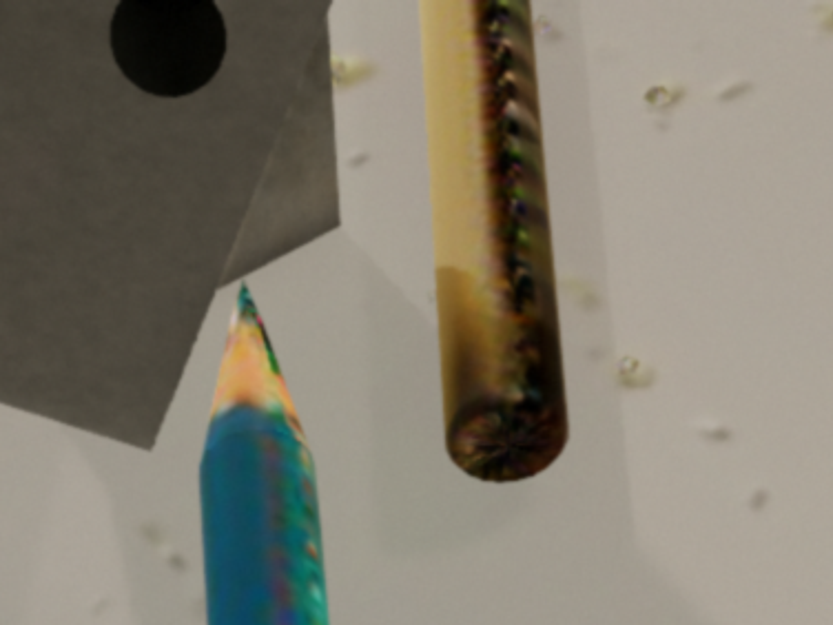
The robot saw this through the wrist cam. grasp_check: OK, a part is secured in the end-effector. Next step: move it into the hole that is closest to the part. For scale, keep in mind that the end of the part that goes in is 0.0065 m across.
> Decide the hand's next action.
Swing the part's tail end 12° to the near side, pivoting on its leading end. Move the part 5.0 mm left and 2.2 mm to the near side. Then push it straight in.
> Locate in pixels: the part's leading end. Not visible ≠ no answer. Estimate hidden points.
[243, 281]
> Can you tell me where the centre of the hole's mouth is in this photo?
[168, 38]
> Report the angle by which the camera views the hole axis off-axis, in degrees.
24°
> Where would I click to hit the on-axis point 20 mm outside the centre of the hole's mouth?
[168, 168]
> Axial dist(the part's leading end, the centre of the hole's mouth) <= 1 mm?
no
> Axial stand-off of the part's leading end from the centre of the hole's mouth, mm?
31.2 mm
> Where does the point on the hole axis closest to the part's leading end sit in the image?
[168, 251]
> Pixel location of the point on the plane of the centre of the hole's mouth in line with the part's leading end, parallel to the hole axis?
[233, 66]
